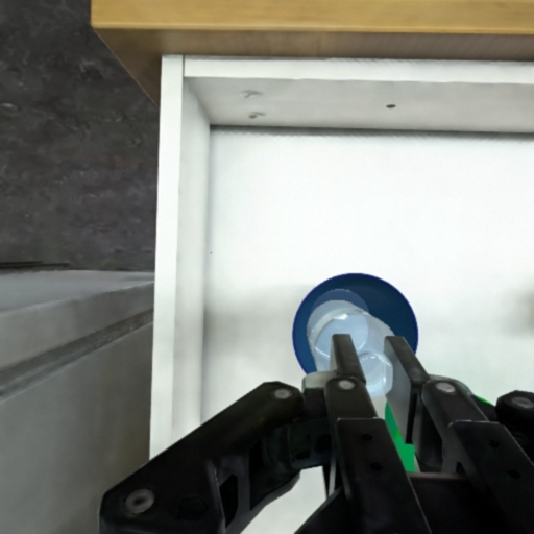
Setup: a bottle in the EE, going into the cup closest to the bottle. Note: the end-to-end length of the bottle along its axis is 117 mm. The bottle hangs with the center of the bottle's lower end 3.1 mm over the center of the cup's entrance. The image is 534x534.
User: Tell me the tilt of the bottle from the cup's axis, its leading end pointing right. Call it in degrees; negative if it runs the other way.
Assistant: 1
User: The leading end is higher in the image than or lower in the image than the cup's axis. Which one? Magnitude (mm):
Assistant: Higher, 4 mm
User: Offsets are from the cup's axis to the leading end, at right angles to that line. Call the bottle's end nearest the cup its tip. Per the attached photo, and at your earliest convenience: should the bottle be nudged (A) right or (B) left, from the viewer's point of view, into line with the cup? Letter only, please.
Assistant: A
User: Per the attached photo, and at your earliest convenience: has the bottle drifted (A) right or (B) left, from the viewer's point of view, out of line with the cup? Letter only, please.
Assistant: B
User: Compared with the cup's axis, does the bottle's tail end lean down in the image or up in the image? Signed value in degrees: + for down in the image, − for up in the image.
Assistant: -1
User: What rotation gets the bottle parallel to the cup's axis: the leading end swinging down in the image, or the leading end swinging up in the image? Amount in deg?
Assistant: Up, 1°
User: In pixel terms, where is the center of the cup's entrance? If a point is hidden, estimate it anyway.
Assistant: [355, 335]
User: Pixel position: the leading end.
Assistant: [337, 330]
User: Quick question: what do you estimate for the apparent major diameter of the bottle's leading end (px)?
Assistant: 62 px
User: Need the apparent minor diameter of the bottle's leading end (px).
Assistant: 61 px
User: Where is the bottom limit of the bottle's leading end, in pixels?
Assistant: [337, 361]
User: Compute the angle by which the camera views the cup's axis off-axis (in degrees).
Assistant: 13°
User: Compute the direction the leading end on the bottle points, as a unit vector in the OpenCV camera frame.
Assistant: [0.05, 0.00, 1.00]
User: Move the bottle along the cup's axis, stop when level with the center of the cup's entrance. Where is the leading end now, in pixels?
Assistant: [336, 329]
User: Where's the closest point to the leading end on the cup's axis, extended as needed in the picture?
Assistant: [355, 336]
